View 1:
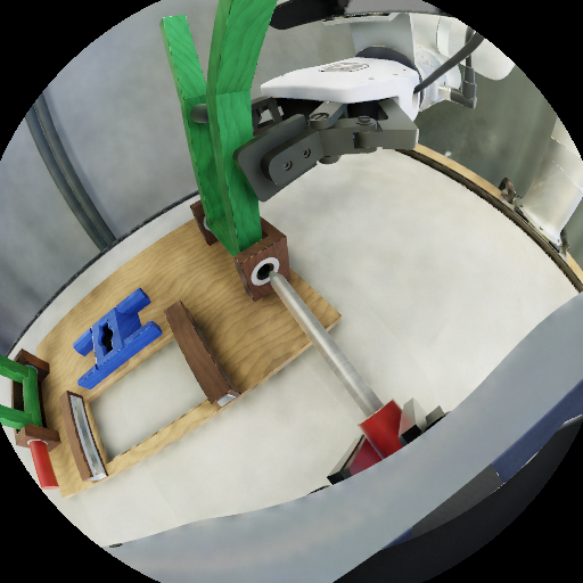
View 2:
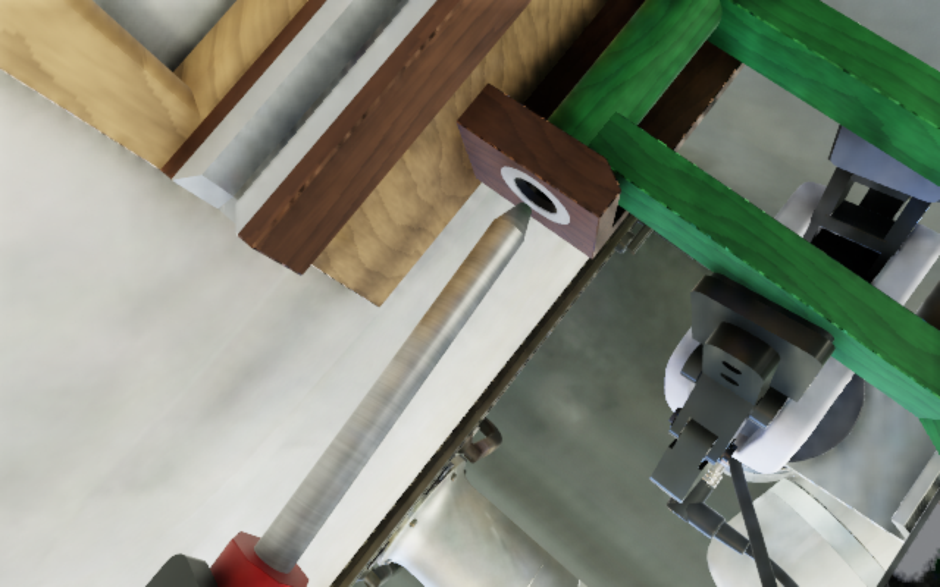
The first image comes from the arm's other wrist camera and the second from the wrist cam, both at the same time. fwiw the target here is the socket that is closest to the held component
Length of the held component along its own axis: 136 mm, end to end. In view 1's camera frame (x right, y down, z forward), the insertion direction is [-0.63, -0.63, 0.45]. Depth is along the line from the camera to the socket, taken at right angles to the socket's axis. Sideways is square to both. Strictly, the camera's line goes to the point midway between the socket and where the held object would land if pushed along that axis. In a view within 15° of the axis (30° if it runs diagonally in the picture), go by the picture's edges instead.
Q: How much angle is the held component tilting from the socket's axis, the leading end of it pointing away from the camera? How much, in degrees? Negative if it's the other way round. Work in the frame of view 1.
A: +9
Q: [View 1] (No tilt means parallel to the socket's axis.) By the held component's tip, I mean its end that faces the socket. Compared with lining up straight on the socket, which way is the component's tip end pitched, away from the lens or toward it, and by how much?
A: Away from the lens, 9°
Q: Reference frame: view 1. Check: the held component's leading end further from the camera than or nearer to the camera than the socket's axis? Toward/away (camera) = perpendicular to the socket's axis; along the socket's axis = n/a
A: further
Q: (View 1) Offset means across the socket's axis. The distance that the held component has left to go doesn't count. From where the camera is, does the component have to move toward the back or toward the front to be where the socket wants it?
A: front
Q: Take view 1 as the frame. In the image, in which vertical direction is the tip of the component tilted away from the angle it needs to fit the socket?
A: Up
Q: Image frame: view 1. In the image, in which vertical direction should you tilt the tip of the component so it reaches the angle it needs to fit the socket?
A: Down
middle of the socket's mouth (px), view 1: (265, 271)
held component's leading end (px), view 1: (271, 272)
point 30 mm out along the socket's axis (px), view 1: (296, 303)
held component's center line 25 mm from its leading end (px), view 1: (291, 300)
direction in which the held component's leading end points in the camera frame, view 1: [-0.50, -0.64, 0.58]
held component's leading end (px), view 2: (526, 206)
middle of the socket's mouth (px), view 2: (535, 195)
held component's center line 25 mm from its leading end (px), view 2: (468, 286)
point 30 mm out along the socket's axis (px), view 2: (457, 291)
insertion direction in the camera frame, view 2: [0.63, -0.77, 0.07]
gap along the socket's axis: 2.9 mm
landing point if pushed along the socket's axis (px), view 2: (533, 197)
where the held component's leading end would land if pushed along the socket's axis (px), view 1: (268, 270)
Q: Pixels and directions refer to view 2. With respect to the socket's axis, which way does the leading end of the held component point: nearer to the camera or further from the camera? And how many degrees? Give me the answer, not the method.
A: 10° further
